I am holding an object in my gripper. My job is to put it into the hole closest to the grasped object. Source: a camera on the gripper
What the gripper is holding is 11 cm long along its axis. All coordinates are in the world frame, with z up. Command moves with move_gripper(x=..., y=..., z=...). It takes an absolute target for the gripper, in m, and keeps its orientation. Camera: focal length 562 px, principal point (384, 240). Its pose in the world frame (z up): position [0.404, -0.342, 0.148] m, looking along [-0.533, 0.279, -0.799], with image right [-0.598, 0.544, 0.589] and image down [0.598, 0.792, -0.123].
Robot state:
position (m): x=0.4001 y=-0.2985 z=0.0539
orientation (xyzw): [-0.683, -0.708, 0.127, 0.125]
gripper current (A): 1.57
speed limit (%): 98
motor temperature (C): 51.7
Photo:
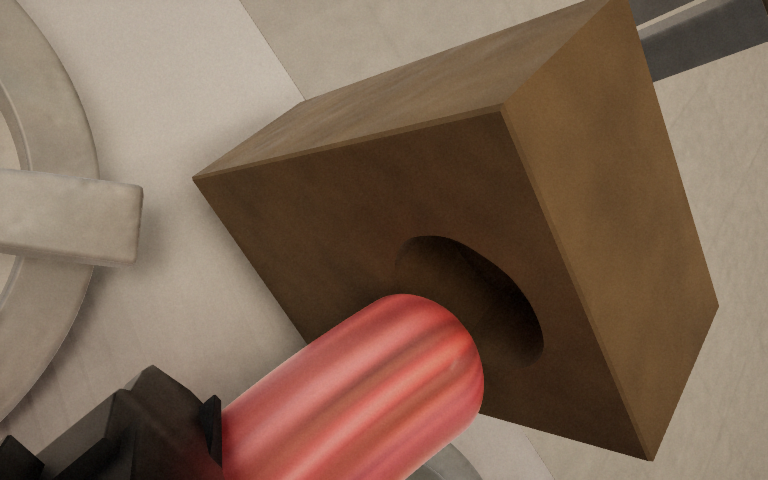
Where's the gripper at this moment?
x=0.4001 y=-0.2985 z=0.0539

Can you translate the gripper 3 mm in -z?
move_gripper(x=0.4001, y=-0.2985, z=0.0509)

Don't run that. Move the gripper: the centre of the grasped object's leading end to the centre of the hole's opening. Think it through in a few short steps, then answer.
Now at x=0.4001 y=-0.2985 z=0.0539
Move by x=-0.0030 y=-0.0007 z=0.0015
x: 0.4001 - 0.0030 = 0.3971
y: -0.2985 - 0.0007 = -0.2992
z: 0.0539 + 0.0015 = 0.0554
Final answer: move_gripper(x=0.3971, y=-0.2992, z=0.0554)

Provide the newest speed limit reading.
98%
